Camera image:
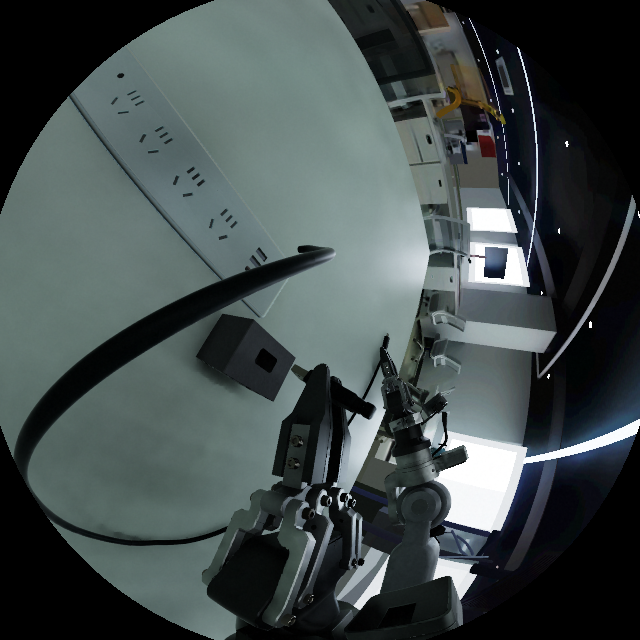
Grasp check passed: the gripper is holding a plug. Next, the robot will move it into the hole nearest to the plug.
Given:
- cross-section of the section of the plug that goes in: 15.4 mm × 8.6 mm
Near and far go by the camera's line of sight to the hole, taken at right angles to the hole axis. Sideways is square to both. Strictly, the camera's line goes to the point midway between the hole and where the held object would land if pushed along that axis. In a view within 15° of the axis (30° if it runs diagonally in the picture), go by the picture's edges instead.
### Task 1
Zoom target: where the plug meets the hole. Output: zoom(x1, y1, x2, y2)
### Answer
zoom(220, 290, 380, 450)
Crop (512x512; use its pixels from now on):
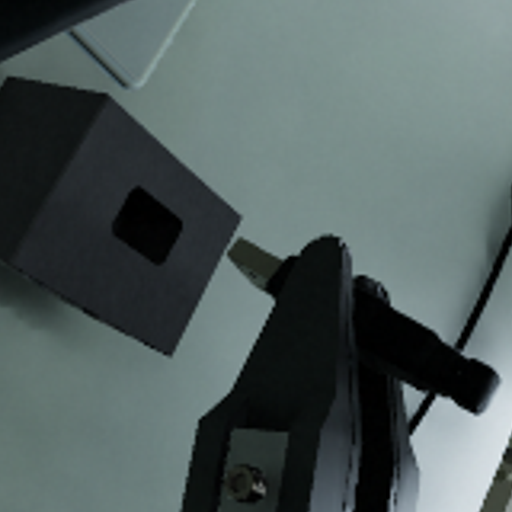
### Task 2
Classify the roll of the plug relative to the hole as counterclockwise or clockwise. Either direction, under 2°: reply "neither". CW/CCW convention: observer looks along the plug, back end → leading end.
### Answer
clockwise
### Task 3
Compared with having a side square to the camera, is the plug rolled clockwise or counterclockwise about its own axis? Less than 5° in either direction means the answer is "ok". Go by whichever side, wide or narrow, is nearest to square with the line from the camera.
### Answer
clockwise
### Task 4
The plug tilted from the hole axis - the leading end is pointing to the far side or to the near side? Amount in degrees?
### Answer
2° to the far side
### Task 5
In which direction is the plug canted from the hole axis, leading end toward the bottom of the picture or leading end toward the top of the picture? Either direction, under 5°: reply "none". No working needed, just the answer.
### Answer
up
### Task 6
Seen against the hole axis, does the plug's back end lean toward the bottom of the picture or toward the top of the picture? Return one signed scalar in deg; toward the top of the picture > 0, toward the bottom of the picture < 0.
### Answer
-9
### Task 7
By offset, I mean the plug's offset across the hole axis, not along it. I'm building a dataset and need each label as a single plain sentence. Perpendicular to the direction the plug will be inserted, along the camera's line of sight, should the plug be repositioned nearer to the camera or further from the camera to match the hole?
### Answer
It should be repositioned nearer to the camera.
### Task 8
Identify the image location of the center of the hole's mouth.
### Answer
[148, 227]
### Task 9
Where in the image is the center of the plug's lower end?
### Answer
[246, 261]
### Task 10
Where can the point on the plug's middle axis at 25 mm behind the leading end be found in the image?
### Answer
[344, 317]
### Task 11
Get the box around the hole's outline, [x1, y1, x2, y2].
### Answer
[108, 182, 185, 268]
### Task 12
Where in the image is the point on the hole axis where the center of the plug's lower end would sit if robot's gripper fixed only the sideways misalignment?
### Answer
[241, 259]
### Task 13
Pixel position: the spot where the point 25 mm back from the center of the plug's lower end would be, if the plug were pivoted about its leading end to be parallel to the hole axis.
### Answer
[356, 296]
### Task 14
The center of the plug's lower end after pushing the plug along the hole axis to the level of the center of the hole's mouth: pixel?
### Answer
[153, 229]
